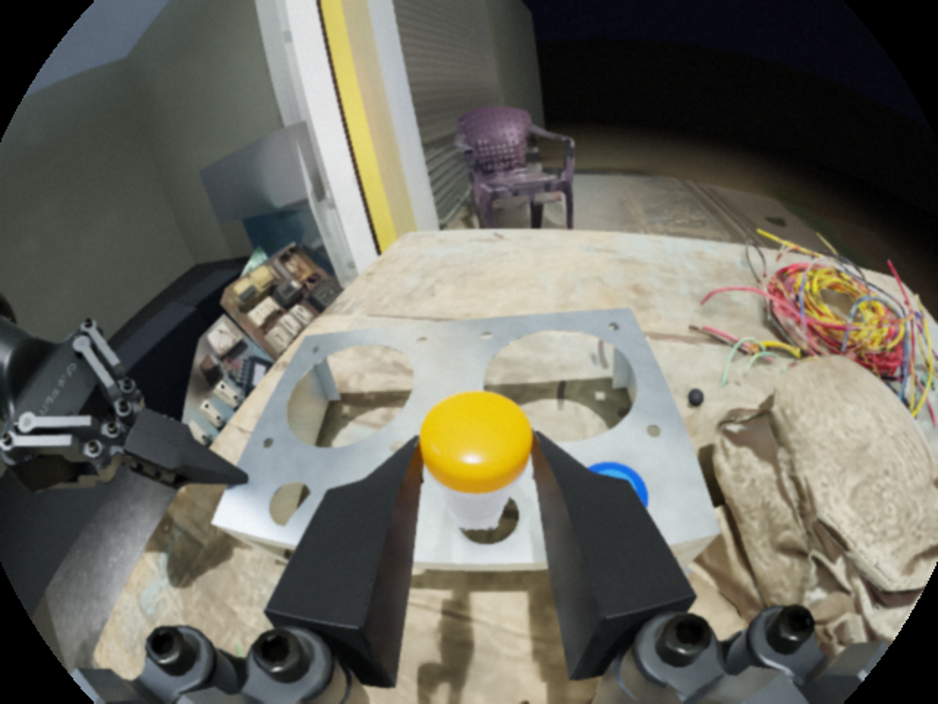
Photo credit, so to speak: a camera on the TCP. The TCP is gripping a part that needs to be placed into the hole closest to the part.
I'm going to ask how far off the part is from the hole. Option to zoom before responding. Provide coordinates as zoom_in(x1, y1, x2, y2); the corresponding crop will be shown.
zoom_in(360, 380, 560, 580)
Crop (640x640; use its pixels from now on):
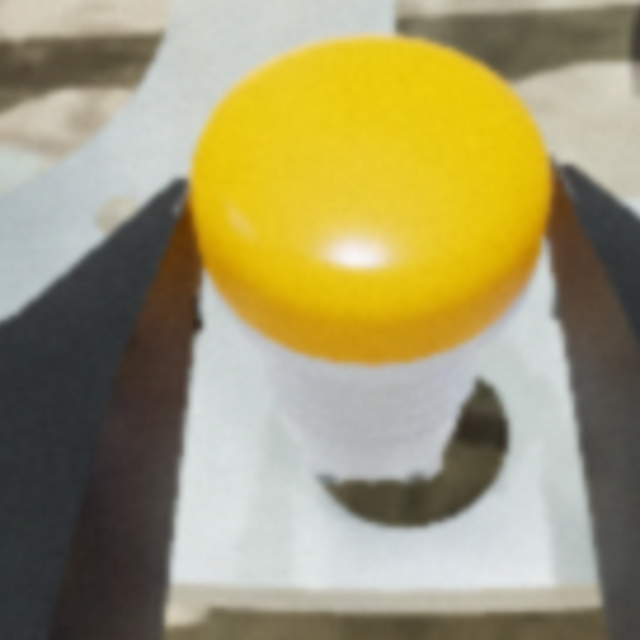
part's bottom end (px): [370, 439]
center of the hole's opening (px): [409, 436]
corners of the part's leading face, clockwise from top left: [306, 394], [433, 391], [438, 485], [304, 487]
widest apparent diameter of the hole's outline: 199 px
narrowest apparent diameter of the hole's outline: 176 px
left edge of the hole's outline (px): [312, 463]
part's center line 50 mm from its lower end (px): [370, 138]
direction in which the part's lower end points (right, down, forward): [0.02, 0.79, 0.61]
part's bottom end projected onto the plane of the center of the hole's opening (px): [373, 446]

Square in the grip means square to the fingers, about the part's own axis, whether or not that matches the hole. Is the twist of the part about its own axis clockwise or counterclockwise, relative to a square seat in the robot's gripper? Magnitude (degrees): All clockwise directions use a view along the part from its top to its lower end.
0 degrees

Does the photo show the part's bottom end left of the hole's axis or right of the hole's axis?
left

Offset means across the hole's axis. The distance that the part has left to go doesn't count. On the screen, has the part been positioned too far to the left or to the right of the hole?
It has been positioned too far to the left.

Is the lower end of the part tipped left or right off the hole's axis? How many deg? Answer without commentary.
left, 8 degrees

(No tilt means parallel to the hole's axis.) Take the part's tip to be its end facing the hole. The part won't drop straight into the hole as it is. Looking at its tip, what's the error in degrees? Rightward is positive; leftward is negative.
-8°

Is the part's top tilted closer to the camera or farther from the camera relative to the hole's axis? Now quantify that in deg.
farther, 1 degree

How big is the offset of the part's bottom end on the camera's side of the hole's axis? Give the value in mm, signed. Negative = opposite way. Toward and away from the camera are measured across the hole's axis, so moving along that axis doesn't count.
0.0
